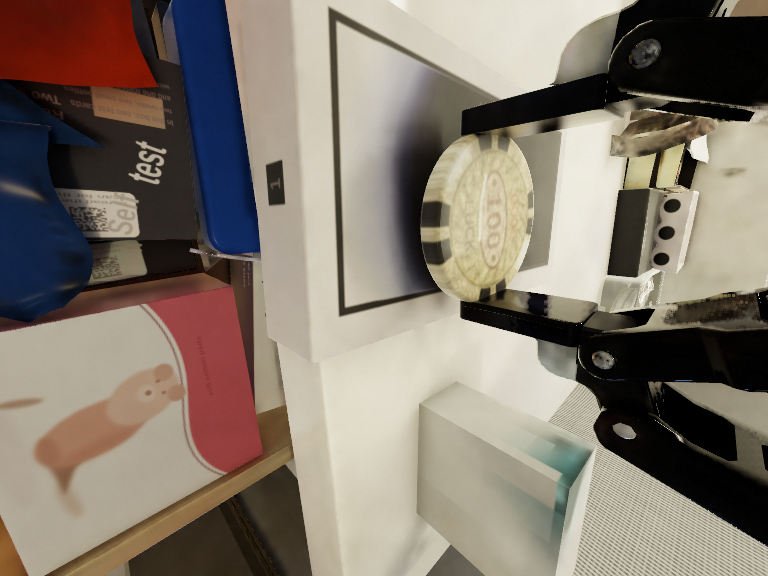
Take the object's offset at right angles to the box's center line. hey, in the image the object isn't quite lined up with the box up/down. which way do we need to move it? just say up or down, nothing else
up
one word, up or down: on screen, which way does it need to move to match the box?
up
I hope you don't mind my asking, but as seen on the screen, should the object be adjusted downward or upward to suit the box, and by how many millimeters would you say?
Upward, 9.2 mm
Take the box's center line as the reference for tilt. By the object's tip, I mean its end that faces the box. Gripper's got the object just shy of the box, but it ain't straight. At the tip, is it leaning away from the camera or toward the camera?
Away
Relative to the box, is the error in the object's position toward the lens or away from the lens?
Toward the lens
